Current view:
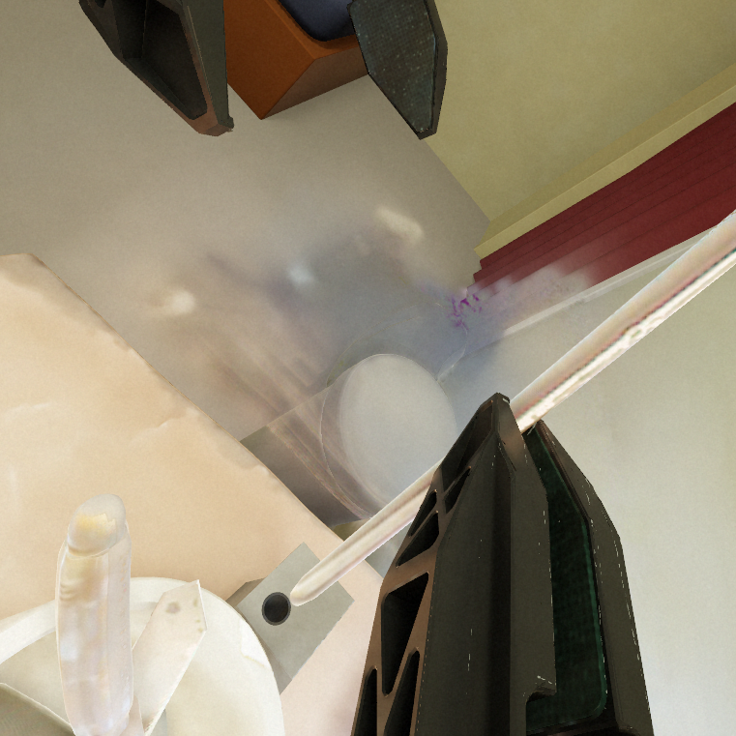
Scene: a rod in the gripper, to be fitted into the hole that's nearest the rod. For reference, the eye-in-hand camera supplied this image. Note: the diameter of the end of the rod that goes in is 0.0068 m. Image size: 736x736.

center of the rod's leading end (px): (297, 596)
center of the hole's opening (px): (276, 608)
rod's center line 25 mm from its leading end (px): (339, 561)
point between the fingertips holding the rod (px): (512, 409)
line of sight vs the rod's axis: 31°
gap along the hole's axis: 31.9 mm
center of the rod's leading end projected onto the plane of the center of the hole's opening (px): (260, 647)
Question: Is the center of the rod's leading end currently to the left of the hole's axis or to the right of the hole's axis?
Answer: left
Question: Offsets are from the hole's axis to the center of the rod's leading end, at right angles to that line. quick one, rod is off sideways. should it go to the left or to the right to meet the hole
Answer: to the right
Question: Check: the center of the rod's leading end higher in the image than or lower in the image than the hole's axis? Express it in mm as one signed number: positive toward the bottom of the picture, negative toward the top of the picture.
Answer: 12.0
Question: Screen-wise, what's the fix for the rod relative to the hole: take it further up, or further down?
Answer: Take it further up on the screen.
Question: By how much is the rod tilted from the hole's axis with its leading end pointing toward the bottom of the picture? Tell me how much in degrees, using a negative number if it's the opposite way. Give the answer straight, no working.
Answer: -4
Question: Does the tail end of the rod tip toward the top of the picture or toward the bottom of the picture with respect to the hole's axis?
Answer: down
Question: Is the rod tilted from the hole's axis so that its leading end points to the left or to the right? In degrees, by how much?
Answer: 8° left
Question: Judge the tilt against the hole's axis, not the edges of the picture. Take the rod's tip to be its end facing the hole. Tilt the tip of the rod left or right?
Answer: Right
